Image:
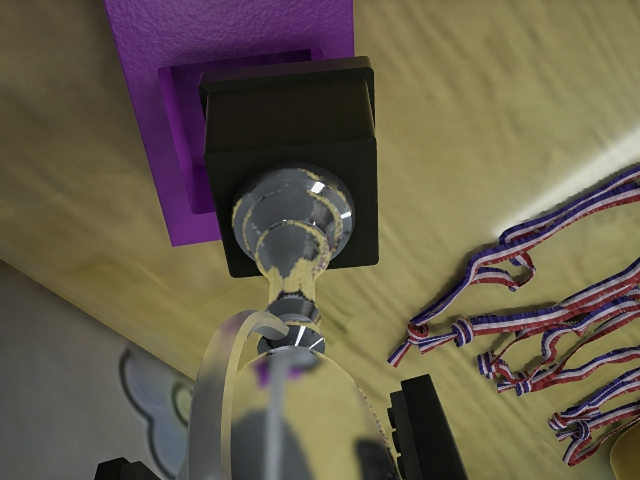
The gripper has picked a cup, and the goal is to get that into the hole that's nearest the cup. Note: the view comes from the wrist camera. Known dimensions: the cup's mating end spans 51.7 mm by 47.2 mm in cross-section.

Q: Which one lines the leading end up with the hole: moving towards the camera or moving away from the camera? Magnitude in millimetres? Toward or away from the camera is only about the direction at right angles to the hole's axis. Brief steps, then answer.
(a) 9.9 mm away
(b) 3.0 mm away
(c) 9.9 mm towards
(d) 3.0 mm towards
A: Leading end at (294, 145), hole at (252, 137)
Gap along the axis ≈ 27.5 mm
Pushed straight in, it lands at (284, 104)
Its miss has a component of 26.5 px towards the camera
Scale that way ≈ 2.67 px/mm
Offset = 26.5 / 2.67 = 9.9 mm
=> a
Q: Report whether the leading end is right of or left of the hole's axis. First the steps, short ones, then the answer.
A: Leading end at (294, 145), hole at (252, 137)
Gap along the axis ≈ 27.5 mm
Pushed straight in, it lands at (284, 104)
Its miss has a component of 37.7 px right
Scale that way ≈ 2.95 px/mm
Offset = 37.7 / 2.95 = 12.8 mm
=> Right
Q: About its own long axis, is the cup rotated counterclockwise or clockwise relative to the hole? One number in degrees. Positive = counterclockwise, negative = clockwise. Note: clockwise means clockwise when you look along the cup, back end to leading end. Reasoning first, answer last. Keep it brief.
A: Across its leading end, its midline runs from (216, 152) to (372, 137)
Matched to the hole, that would run from (216, 152) to (372, 138)
So it's rolled about 0°
=> 0
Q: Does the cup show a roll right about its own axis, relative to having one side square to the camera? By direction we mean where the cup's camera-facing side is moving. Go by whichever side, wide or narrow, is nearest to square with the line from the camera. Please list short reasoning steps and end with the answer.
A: Across its leading end, its midline runs from (216, 152) to (372, 137)
Square to the camera, that would run from (215, 148) to (372, 141)
So it's rolled about 3° left
=> No
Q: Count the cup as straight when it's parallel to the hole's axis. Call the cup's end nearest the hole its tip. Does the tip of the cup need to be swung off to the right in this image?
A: No.
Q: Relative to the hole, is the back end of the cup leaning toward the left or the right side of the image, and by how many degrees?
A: Toward the left side, 5 degrees
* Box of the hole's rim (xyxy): [155, 47, 332, 215]
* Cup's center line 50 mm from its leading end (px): (299, 252)
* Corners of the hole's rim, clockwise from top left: (155, 67), (322, 47), (332, 195), (192, 215)
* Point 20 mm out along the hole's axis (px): (256, 167)
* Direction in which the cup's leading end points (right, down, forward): [-0.06, -0.63, 0.78]
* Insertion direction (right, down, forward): [-0.15, -0.61, 0.78]
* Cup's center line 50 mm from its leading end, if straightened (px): (319, 248)
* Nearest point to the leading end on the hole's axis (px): (258, 180)
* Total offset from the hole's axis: 16.2 mm
